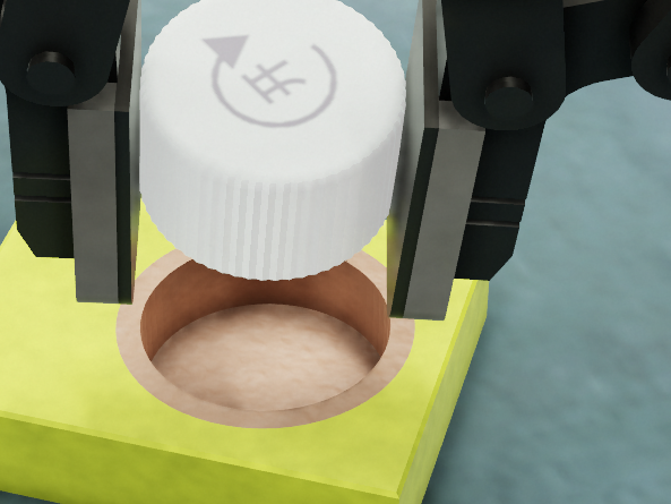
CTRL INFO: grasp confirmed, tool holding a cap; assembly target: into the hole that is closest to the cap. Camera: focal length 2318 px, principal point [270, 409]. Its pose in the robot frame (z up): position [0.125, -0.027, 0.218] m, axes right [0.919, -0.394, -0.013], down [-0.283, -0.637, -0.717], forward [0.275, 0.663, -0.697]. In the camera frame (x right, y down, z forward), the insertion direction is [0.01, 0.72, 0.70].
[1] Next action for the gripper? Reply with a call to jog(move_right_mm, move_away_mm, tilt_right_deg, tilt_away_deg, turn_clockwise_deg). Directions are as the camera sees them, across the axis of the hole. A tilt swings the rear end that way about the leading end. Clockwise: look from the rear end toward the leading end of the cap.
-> jog(-0.5, 0.0, -3, 13, 0)

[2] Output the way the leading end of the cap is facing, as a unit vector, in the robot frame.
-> [0.03, 0.23, -0.97]

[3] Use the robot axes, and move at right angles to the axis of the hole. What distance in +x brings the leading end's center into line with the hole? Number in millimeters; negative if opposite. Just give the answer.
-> -0.5
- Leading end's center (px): [266, 178]
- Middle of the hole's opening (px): [265, 323]
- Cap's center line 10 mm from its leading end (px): [270, 126]
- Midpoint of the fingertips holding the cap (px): [264, 220]
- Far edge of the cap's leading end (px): [266, 79]
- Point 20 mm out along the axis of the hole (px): [263, 204]
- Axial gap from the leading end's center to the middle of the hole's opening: 24.1 mm
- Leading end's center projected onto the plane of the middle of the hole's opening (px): [269, 323]
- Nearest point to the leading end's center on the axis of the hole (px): [262, 178]
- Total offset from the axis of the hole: 0.5 mm
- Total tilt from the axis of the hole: 13 deg
